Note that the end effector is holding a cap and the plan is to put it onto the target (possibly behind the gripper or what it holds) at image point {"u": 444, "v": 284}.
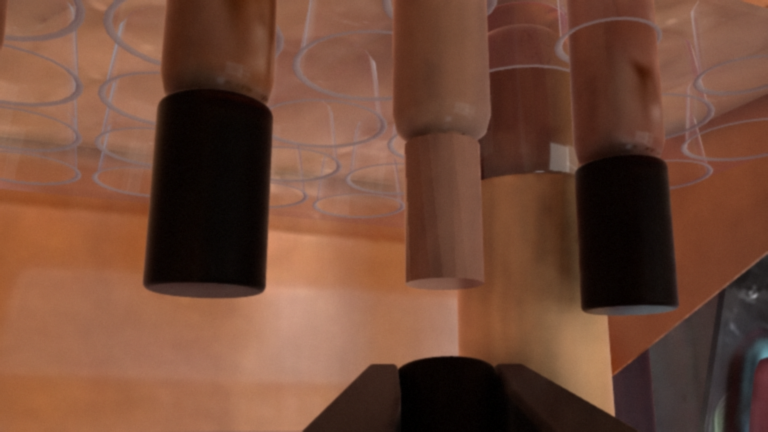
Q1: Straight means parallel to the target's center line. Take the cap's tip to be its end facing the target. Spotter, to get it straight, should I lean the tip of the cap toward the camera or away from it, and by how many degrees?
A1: Toward the camera, 14°

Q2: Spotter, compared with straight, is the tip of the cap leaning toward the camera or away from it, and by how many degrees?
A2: Away from the camera, 14°

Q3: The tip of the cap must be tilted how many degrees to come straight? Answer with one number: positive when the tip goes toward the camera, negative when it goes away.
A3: +14°

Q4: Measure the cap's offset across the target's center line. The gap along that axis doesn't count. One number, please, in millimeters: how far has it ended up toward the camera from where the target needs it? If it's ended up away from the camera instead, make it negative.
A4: -9.5 mm

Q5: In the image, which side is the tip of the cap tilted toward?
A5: Left

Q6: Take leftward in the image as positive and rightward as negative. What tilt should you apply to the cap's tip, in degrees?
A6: -2°
